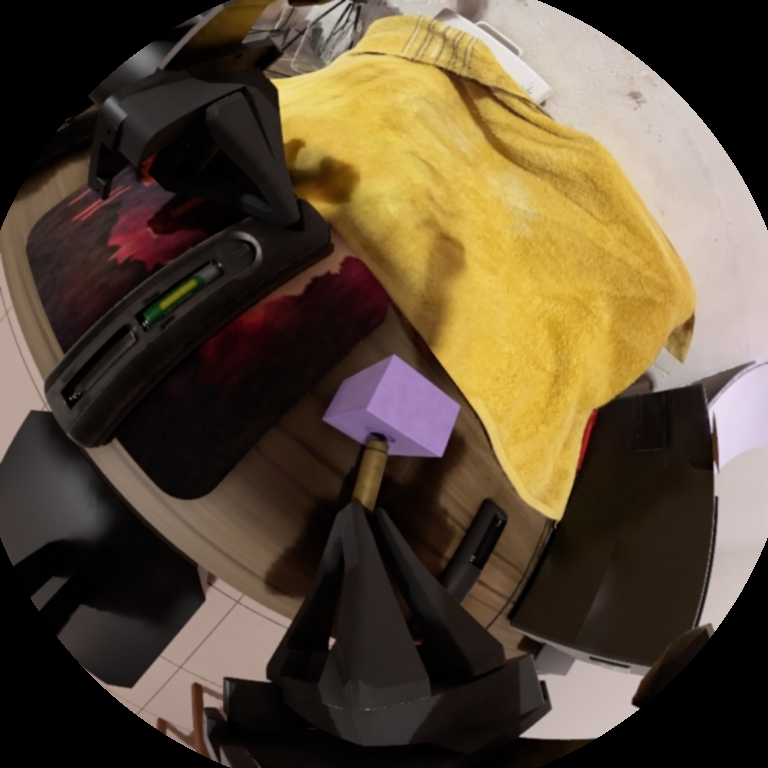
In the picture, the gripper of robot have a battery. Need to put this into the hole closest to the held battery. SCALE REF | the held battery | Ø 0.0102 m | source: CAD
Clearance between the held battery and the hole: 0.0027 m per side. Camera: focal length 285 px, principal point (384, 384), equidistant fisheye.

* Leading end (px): (379, 440)
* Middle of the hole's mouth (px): (380, 434)
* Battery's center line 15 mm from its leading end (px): (370, 472)
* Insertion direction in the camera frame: [0.41, -0.82, 0.41]
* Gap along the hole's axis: 3.8 mm
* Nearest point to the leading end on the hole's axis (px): (376, 441)
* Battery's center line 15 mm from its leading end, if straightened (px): (365, 470)
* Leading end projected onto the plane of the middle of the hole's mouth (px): (382, 433)
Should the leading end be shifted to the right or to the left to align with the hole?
Left
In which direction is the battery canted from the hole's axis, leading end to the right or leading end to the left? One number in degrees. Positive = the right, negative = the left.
-10.3
